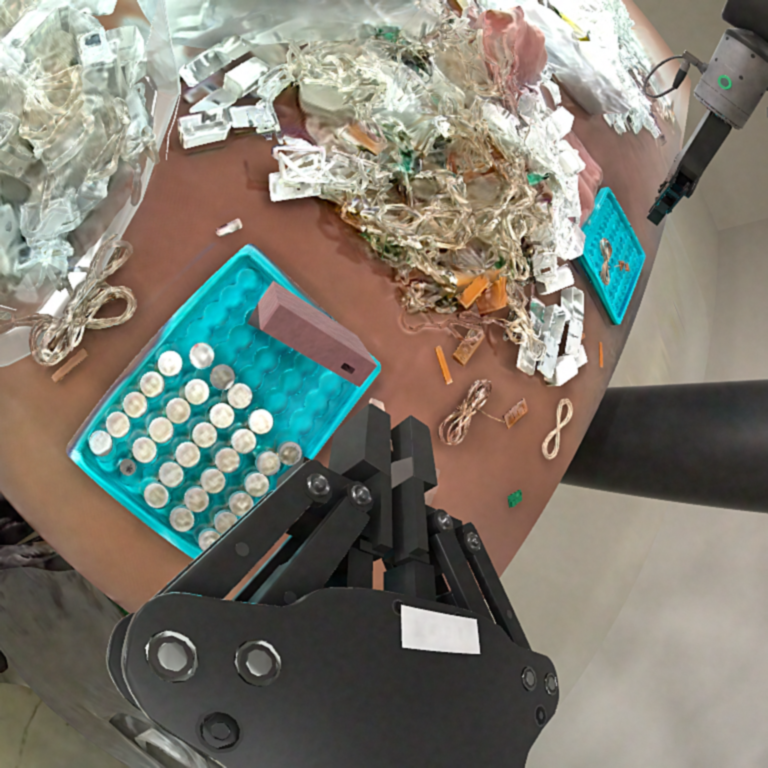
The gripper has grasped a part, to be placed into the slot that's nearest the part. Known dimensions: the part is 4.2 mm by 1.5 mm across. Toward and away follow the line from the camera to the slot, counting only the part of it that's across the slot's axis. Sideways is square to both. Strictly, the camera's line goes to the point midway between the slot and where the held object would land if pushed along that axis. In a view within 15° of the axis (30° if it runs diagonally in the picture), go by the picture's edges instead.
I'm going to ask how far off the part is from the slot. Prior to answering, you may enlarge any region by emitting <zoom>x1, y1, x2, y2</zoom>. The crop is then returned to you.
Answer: <zoom>310, 340, 410, 440</zoom>
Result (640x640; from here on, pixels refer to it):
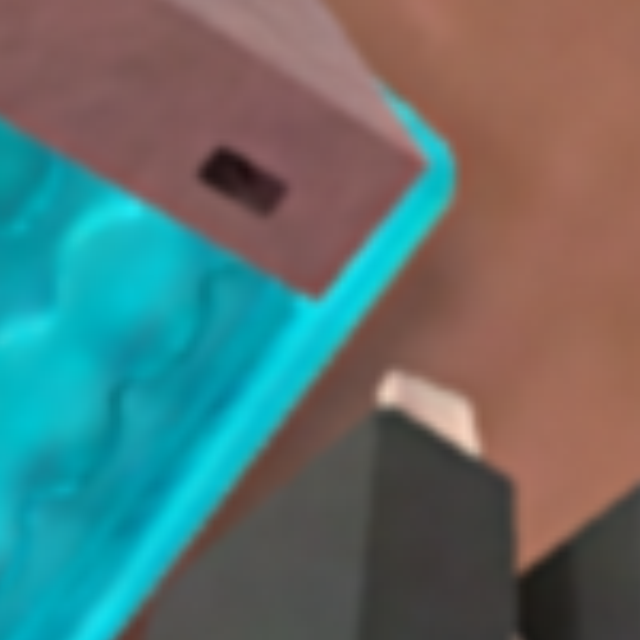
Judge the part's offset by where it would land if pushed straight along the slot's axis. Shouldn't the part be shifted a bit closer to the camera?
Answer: Yes
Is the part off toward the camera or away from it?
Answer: away
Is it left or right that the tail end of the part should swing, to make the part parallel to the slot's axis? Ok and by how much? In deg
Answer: Hard to tell from this view: somewhere between 3 degrees right and 40 degrees right. I'd look again from closer, or from another side.
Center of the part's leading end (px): (423, 394)
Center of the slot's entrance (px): (243, 182)
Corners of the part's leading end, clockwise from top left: (391, 366), (470, 398), (455, 422), (376, 391)
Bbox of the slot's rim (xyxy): [193, 143, 292, 220]
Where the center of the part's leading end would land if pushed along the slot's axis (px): (310, 195)
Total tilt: 12 degrees
